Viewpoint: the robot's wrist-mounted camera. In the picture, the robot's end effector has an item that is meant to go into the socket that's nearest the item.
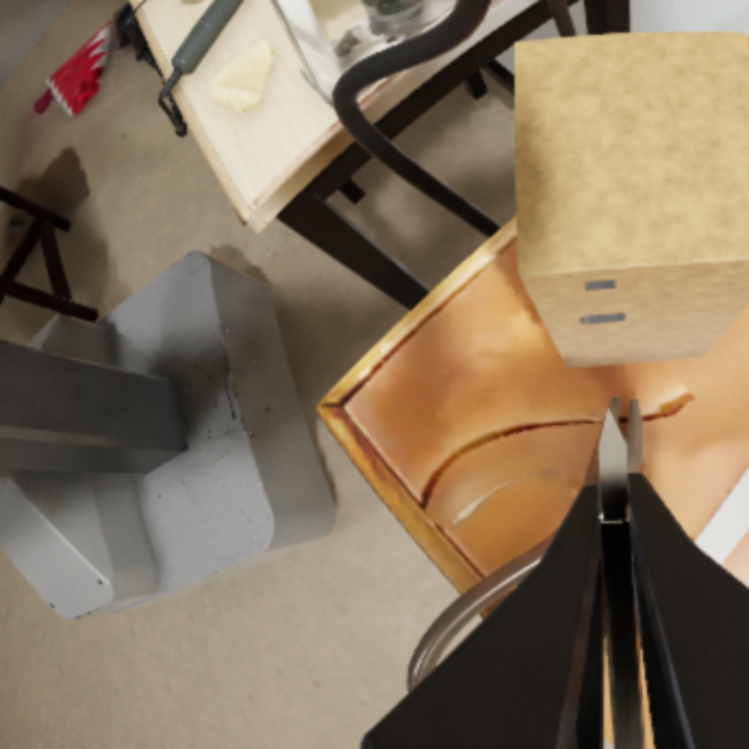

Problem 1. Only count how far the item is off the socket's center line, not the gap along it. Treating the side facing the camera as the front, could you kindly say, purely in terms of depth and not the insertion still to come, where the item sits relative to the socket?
Behind it
